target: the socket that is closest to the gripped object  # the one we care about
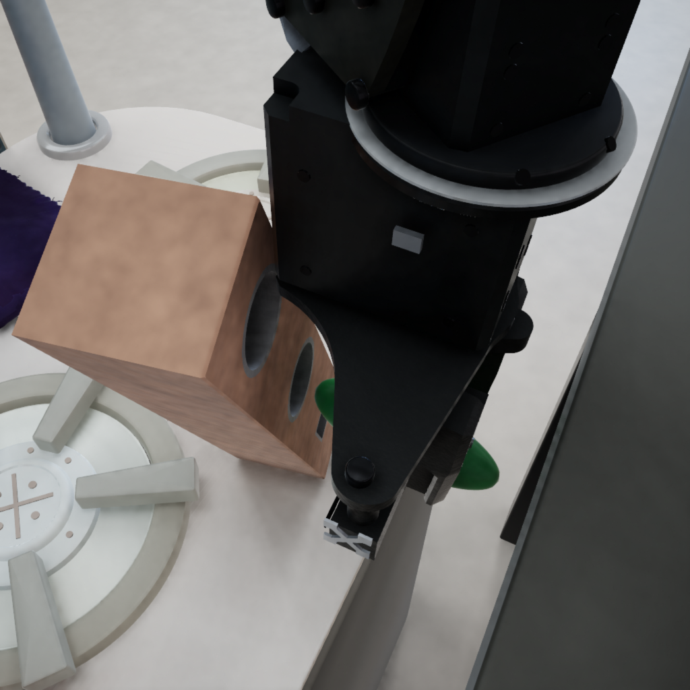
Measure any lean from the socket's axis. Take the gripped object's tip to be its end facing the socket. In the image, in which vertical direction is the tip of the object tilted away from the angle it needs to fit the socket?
Up
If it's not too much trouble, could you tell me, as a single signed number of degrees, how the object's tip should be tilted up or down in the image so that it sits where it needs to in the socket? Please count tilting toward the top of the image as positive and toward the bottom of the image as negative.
-14°
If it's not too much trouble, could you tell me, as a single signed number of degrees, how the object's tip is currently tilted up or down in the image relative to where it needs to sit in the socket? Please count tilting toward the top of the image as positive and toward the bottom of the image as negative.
+14°
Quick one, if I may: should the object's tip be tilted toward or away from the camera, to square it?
Away
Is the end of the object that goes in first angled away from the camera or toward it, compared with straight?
toward
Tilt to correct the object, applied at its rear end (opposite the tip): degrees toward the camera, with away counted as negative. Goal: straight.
4°
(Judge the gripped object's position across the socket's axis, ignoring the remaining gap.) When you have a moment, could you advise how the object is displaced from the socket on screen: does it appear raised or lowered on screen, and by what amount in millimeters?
Lowered, 1.5 mm
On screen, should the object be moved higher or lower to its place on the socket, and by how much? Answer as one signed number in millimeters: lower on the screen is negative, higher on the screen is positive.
+1.5 mm
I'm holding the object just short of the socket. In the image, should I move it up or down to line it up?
up
